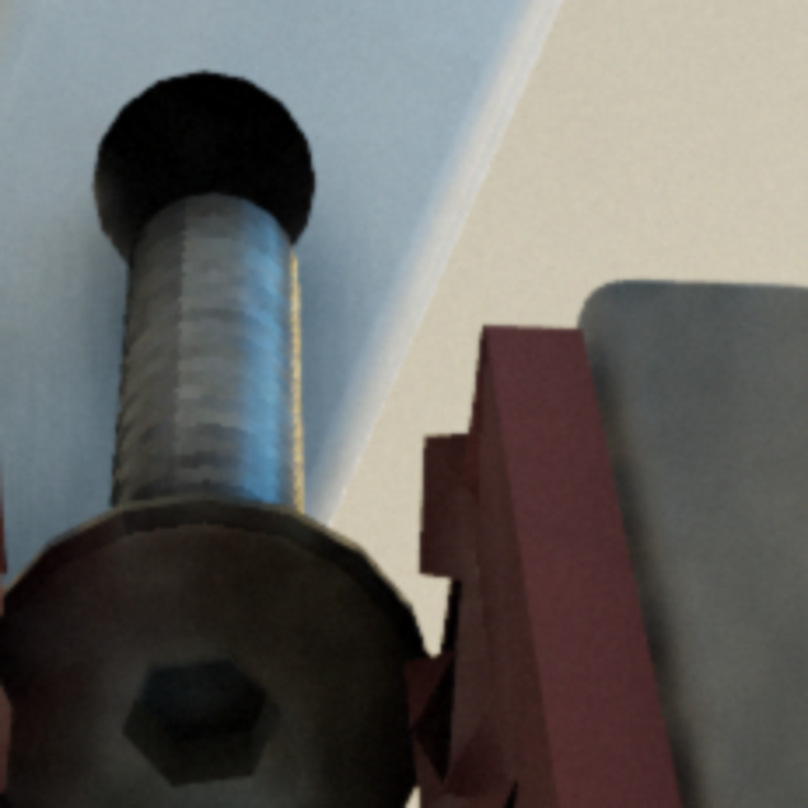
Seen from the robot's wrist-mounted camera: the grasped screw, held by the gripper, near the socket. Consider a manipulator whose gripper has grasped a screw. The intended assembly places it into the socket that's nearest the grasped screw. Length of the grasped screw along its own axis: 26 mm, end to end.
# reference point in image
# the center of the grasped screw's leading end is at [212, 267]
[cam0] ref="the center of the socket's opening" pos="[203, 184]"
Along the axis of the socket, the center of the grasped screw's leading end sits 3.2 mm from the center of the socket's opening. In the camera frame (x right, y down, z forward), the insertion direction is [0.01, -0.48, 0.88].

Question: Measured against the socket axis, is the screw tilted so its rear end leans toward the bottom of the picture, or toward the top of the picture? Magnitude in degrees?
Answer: 6.3° down
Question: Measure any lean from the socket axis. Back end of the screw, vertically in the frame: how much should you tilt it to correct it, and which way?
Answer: 6.3°, up
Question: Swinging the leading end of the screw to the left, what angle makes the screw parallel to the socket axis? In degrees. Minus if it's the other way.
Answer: 0.9
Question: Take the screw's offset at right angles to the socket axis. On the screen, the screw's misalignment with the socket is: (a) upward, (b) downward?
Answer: (b) downward
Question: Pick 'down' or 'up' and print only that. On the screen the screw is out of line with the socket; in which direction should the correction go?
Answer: up
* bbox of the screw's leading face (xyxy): [128, 186, 297, 345]
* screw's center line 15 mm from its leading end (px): [206, 503]
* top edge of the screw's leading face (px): [213, 185]
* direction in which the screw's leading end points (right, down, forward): [0.03, -0.58, 0.82]
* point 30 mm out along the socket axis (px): [211, 553]
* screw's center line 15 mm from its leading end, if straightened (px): [217, 439]
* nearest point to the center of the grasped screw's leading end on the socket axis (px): [204, 214]
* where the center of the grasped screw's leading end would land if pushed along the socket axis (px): [211, 236]
